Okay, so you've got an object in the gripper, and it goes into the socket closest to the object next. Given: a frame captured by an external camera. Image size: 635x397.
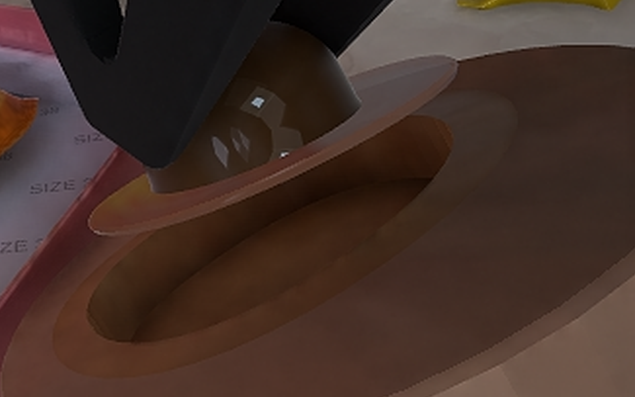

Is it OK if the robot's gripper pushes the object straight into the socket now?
Not yet. Swing the object's tail end 6° left and 3° towards the camera, pivoting on its leading end. Shift the object 6 mm left and 3 mm towards the camera. Then slide it straight in.
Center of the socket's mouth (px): (244, 221)
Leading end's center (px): (252, 149)
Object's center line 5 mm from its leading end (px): (238, 117)
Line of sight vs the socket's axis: 69°
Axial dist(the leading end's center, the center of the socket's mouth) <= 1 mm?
No
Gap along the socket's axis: 8 mm
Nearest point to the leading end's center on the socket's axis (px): (216, 176)
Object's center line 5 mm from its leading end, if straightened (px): (234, 119)
